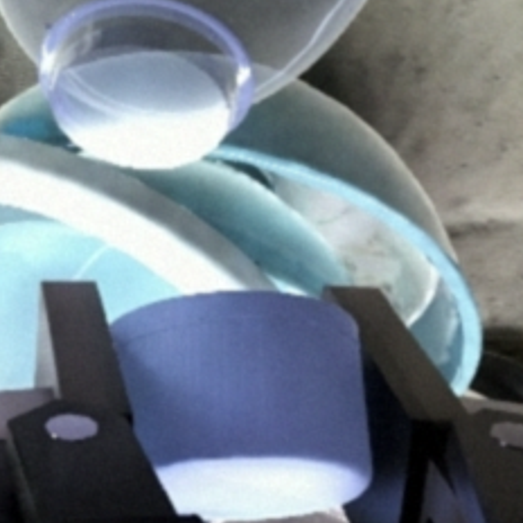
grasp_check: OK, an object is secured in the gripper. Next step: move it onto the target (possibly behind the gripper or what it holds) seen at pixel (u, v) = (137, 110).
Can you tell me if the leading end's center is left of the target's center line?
no
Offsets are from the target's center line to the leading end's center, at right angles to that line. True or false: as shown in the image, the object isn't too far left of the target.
True
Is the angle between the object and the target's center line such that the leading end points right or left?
left
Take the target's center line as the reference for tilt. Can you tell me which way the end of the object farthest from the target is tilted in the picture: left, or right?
Right
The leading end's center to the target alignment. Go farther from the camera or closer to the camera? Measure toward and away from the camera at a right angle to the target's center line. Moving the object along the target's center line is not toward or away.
farther
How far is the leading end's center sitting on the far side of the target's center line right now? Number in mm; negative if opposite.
-2.6
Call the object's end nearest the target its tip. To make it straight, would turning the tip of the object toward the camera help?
No
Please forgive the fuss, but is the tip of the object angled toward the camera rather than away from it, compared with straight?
Yes
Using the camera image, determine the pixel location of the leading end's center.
[227, 337]
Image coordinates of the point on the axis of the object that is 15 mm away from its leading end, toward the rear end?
[236, 462]
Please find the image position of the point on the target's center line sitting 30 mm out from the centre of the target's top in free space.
[104, 285]
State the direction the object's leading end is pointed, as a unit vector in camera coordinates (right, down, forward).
[0.01, -0.89, 0.46]
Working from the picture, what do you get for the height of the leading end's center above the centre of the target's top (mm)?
36.3 mm
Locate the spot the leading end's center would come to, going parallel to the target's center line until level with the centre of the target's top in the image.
[253, 114]
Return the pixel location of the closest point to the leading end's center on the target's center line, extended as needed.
[96, 327]
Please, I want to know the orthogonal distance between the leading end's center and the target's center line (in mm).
15.8 mm
